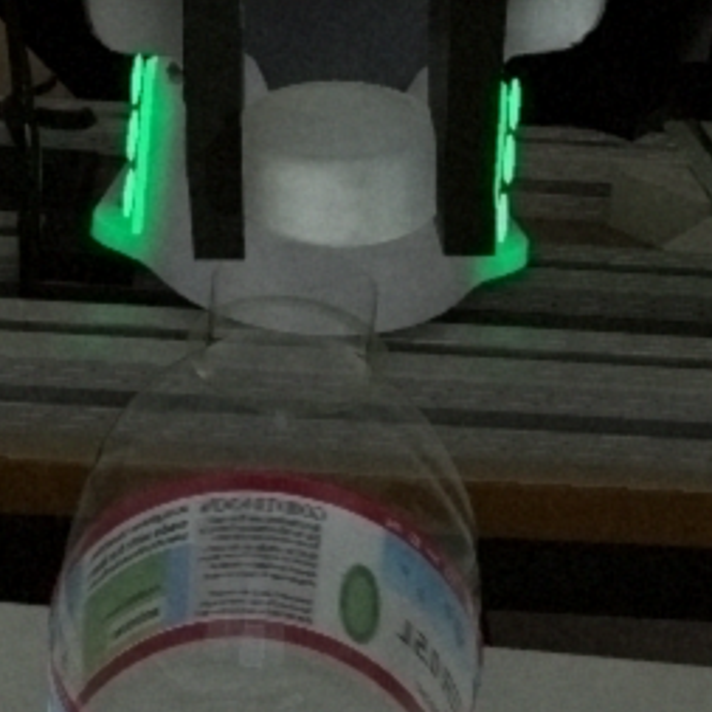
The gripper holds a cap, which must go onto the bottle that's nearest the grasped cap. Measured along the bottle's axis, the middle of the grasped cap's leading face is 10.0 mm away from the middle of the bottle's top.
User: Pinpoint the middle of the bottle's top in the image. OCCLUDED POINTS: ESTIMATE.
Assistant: (294, 284)
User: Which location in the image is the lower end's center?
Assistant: (336, 195)
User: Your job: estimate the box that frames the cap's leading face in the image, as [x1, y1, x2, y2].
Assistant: [233, 149, 442, 248]
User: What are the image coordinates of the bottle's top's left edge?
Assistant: (211, 274)
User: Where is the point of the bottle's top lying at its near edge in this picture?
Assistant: (288, 330)
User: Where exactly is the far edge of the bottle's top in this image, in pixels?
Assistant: (300, 243)
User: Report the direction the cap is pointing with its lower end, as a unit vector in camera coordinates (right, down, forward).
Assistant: [0.02, 0.93, 0.37]
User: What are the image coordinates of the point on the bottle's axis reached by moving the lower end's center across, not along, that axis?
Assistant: (301, 218)
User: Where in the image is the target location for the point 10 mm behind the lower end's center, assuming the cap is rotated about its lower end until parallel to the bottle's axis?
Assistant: (344, 128)
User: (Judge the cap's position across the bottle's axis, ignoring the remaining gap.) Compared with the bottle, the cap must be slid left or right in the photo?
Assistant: Left
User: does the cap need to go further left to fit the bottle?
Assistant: yes
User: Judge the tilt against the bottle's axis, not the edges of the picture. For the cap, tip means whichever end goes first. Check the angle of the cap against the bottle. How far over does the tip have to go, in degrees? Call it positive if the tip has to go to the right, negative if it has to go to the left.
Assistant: -5°
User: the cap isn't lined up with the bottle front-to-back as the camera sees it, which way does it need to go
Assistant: forward, toward the camera
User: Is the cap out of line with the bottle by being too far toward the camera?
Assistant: No
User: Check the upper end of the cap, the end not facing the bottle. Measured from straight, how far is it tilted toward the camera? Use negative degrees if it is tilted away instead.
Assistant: 2°
